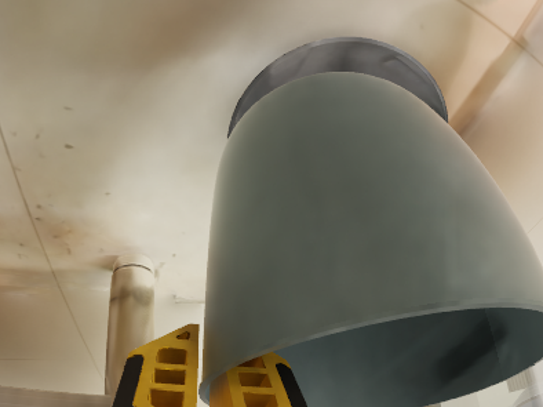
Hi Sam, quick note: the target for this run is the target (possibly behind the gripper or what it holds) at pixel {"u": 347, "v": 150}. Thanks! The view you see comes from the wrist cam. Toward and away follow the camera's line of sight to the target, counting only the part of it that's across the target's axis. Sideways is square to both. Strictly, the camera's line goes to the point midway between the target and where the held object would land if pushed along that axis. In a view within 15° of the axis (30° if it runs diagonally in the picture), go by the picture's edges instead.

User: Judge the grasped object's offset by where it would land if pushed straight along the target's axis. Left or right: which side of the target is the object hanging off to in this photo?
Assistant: left
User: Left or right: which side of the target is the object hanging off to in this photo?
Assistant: left
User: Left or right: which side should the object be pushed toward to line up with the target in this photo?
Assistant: right
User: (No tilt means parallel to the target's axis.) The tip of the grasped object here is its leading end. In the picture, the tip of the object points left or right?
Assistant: right
